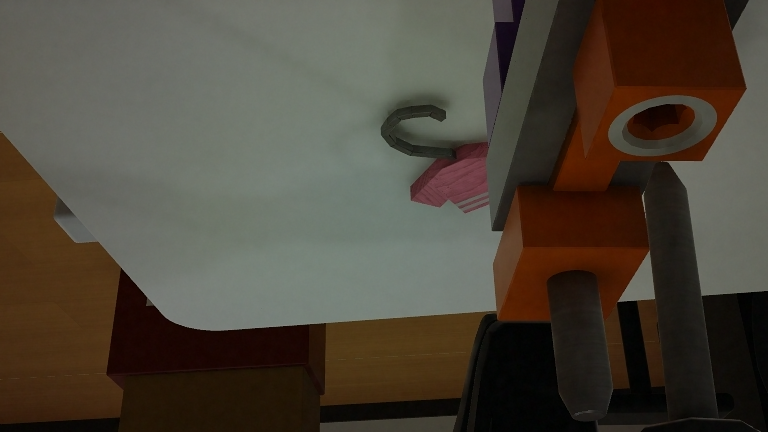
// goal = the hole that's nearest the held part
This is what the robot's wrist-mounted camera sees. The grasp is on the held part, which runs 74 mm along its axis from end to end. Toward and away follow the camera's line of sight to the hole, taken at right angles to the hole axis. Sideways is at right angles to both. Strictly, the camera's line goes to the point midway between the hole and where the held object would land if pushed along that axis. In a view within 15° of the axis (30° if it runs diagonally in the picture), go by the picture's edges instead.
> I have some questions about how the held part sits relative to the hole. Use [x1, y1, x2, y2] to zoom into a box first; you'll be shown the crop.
[438, 10, 768, 340]
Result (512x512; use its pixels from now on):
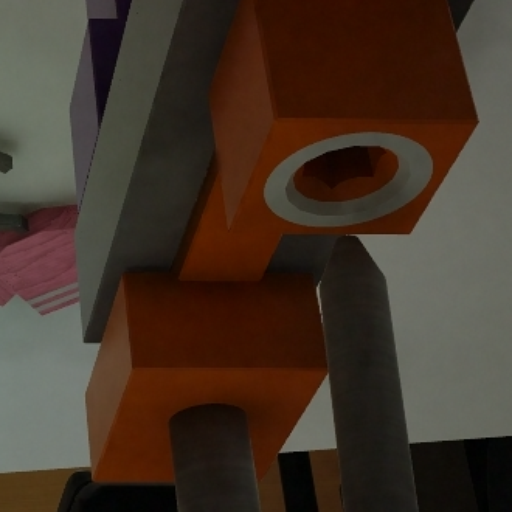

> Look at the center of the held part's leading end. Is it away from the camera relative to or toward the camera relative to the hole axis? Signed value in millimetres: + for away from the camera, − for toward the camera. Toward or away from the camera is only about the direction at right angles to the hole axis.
5.3

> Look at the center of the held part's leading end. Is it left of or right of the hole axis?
left

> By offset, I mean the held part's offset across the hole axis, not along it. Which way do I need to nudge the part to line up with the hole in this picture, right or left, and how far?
Right, 1.0 mm

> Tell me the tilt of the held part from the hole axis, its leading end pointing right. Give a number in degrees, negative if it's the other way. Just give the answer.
3

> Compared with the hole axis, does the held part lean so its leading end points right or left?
right
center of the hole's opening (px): (347, 181)
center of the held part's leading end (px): (346, 238)
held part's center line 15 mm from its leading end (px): (364, 381)
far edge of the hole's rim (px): (352, 210)
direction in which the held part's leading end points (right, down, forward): [0.04, -0.87, 0.49]
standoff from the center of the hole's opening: 2.7 mm
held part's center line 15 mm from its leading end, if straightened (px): (374, 381)
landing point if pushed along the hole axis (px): (341, 214)
